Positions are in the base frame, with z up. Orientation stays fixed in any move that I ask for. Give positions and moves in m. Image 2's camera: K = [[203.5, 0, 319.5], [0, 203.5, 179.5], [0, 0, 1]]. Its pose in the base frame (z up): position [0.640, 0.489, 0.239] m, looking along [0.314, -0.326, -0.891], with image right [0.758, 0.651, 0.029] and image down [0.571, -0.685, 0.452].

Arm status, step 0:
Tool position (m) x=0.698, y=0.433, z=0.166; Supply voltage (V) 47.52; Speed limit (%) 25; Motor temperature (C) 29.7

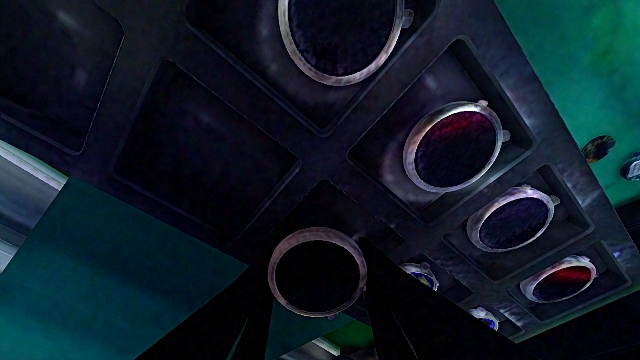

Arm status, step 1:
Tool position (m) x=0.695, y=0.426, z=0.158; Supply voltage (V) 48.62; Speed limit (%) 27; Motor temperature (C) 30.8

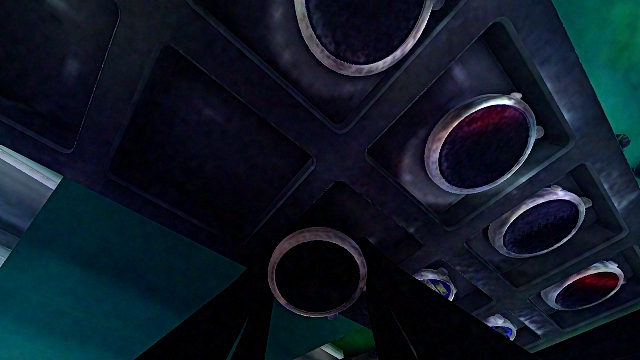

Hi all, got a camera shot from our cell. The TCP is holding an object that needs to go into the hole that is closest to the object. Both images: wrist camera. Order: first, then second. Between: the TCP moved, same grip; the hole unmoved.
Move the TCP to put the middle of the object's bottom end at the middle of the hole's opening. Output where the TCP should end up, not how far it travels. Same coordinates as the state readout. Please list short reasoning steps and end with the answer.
Now at x=0.695, y=0.426, z=0.158
Move by x=0.012, y=0.009, z=-0.010
x: 0.695 + 0.012 = 0.707
y: 0.426 + 0.009 = 0.435
z: 0.158 - 0.010 = 0.148
So: x=0.707, y=0.435, z=0.148
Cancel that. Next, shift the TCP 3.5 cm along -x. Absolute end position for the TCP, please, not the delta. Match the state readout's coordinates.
x=0.660, y=0.426, z=0.158
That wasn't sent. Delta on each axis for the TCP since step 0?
x=-0.003, y=-0.007, z=-0.008
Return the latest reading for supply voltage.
48.62 V
